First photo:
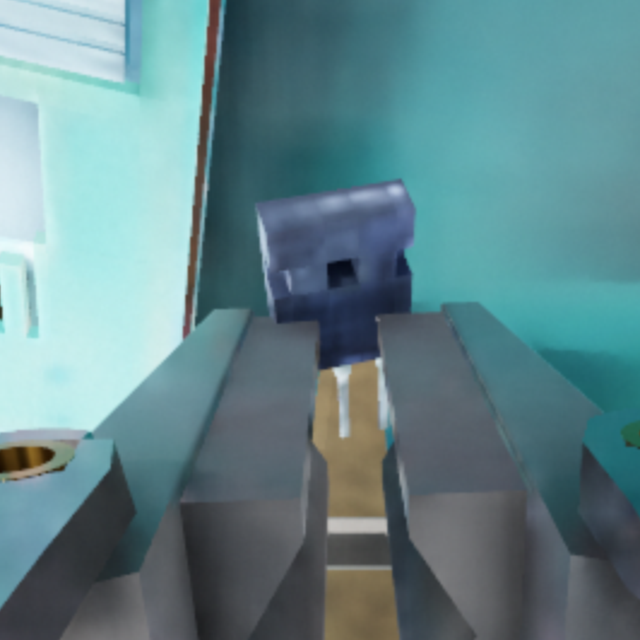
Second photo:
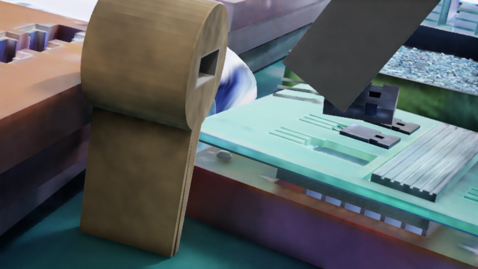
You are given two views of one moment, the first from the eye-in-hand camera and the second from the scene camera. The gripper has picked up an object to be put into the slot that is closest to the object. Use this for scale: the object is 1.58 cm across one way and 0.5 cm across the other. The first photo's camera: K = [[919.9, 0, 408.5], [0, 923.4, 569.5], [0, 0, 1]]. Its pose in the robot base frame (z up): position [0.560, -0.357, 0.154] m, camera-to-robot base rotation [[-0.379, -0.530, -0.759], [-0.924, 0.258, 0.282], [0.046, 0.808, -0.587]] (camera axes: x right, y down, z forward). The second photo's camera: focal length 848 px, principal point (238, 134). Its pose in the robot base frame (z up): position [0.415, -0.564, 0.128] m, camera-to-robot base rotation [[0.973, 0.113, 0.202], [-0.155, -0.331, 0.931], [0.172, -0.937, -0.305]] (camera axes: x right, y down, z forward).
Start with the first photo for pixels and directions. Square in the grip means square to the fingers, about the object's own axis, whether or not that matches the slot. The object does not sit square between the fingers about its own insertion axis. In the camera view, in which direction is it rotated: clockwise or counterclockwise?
Counterclockwise
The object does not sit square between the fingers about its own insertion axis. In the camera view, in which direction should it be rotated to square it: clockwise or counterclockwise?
Clockwise
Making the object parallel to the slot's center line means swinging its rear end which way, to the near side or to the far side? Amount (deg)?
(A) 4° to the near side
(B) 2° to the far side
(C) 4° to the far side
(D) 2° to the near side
C
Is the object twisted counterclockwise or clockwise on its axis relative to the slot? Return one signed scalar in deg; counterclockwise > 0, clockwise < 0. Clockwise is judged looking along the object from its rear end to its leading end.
16
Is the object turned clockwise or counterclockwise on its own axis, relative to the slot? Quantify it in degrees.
Counterclockwise, 16°
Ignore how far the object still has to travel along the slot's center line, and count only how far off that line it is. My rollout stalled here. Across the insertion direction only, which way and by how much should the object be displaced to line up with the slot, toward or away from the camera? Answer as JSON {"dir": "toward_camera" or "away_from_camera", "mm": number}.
{"dir": "toward_camera", "mm": 0.7}
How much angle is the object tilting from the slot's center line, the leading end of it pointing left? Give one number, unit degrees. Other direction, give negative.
0
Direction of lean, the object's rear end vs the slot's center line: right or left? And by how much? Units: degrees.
0°
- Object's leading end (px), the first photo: (345, 435)
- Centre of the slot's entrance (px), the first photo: (346, 542)
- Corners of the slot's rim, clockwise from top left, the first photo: (284, 520), (409, 520), (410, 566), (281, 566)
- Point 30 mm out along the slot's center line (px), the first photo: (341, 401)
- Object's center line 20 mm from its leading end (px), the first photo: (340, 326)
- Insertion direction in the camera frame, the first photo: [-0.03, 0.59, 0.81]
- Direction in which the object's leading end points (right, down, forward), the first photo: [-0.03, 0.53, 0.85]
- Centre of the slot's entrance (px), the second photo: (208, 67)
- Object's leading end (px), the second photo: (277, 86)
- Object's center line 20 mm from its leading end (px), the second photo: (341, 96)
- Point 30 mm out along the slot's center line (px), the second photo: (300, 89)
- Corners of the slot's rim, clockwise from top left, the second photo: (201, 58), (219, 48), (214, 75), (196, 87)
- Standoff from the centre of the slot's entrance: 22.8 mm
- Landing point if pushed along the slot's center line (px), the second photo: (207, 69)
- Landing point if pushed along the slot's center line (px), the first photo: (348, 538)
